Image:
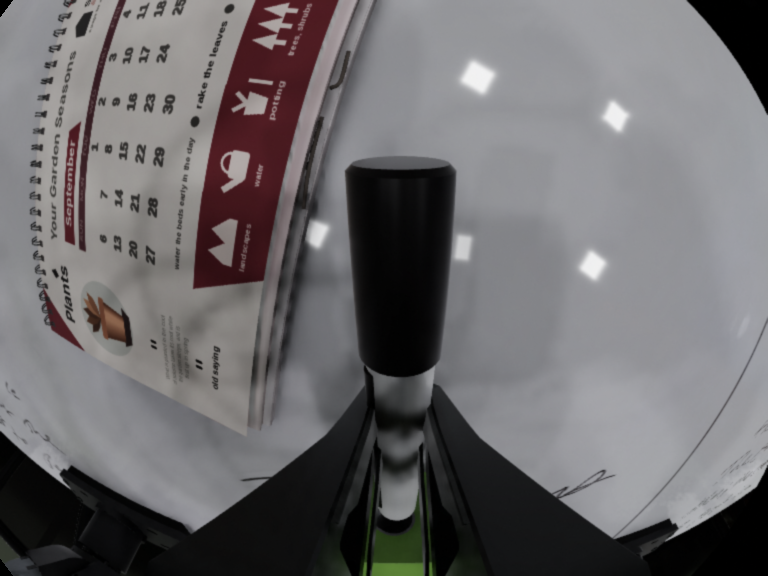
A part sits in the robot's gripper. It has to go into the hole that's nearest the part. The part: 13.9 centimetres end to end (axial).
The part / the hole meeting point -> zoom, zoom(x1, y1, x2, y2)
zoom(280, 380, 460, 560)
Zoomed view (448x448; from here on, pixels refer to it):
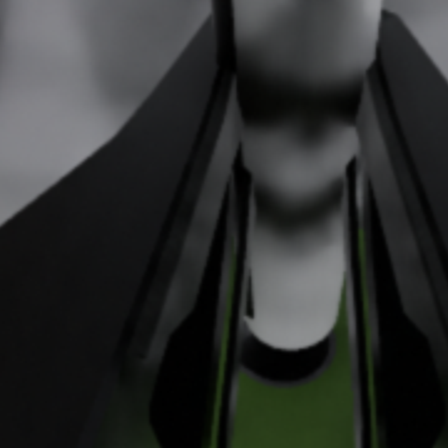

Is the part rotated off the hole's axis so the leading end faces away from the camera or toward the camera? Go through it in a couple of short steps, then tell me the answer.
If it were straight, the part would be seen about 30° from end-on
It's seen about 21° from end-on
Its rear end leans 30 - 21 = 9° toward the camera, so its leading end points away from the camera
Final answer: away

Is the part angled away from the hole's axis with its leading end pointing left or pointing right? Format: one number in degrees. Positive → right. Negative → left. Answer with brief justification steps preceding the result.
Leading end at (290, 311)
50 mm back along its center line: (294, 180)
If it were straight, that would be at (293, 139)
The difference has a component of 0.9 px right
At about 7.3 px/mm, that's 0.9 / 7.3 = 0.1 mm
Its rear end leans asin(0.1 / 50) = 0° that way
Final answer: 0
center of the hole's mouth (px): (282, 344)
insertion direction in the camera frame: [0.02, 0.93, 0.37]
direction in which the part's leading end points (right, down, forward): [0.02, 0.86, 0.50]
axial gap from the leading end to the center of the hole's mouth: 14.0 mm
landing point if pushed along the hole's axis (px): (290, 344)
